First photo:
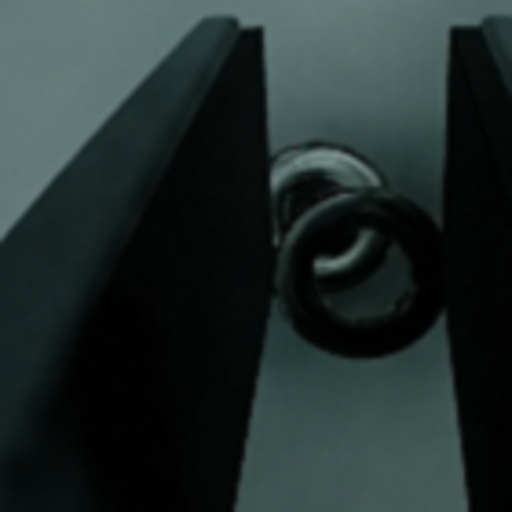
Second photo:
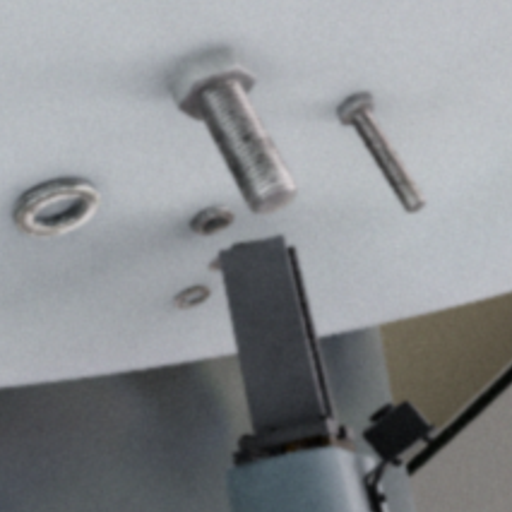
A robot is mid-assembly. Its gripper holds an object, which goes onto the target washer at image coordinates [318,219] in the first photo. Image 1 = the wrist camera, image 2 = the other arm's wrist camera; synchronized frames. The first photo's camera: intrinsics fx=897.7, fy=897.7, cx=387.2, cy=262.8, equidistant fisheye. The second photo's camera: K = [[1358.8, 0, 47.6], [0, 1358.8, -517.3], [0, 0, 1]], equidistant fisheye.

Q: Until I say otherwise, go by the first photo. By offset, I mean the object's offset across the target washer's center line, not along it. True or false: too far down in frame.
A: True
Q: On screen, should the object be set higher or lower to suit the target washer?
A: higher
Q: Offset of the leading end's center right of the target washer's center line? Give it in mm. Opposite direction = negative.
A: 8.5
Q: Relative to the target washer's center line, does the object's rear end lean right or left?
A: right
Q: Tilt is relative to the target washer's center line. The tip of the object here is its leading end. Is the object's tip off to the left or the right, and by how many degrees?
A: The left, 10°
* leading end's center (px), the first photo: (361, 271)
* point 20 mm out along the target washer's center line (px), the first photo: (273, 257)
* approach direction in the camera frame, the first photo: [0.17, -0.25, 0.95]
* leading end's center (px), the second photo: (227, 257)
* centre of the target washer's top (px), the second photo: (214, 223)
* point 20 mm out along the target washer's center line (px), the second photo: (231, 258)
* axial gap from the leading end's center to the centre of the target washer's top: 14.5 mm
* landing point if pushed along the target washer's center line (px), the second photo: (215, 233)
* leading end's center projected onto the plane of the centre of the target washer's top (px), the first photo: (384, 242)
